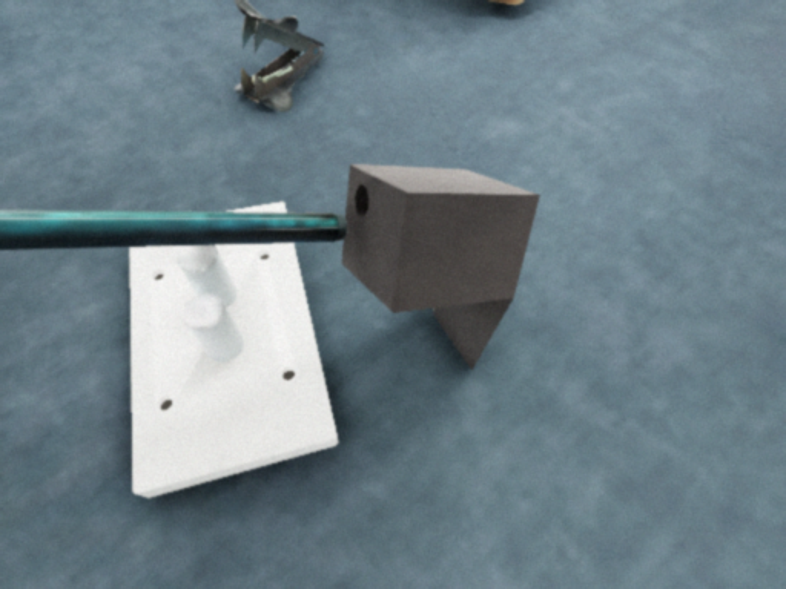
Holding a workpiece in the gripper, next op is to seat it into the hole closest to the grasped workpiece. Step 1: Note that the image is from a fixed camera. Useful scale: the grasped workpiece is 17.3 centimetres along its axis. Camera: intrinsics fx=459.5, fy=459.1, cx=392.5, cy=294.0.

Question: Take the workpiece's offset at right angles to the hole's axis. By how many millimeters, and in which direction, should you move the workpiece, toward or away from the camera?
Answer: 4.2 mm toward the camera

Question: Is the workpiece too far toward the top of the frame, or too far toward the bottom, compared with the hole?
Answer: Too far toward the bottom

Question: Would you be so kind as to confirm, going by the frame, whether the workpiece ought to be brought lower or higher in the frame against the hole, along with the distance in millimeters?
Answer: Higher, 6.4 mm
